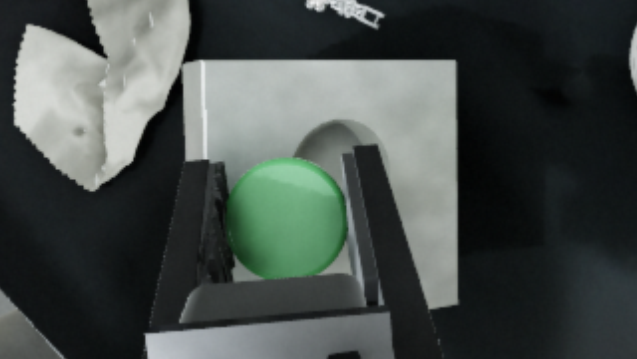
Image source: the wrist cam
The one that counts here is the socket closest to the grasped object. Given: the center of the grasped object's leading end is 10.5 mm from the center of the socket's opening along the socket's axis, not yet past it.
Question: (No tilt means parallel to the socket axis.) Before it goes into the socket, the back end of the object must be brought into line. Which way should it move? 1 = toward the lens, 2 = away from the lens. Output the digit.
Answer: 2
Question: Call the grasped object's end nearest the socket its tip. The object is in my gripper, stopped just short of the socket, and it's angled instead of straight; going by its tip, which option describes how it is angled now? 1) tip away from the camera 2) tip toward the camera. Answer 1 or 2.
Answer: 1
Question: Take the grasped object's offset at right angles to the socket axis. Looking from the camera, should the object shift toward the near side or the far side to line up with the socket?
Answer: Far side
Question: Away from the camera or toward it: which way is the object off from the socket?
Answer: toward
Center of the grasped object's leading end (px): (289, 212)
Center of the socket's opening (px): (341, 174)
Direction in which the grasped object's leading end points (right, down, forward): [0.01, 0.02, 1.00]
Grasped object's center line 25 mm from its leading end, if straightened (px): (326, 226)
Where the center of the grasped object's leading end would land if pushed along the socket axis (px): (276, 207)
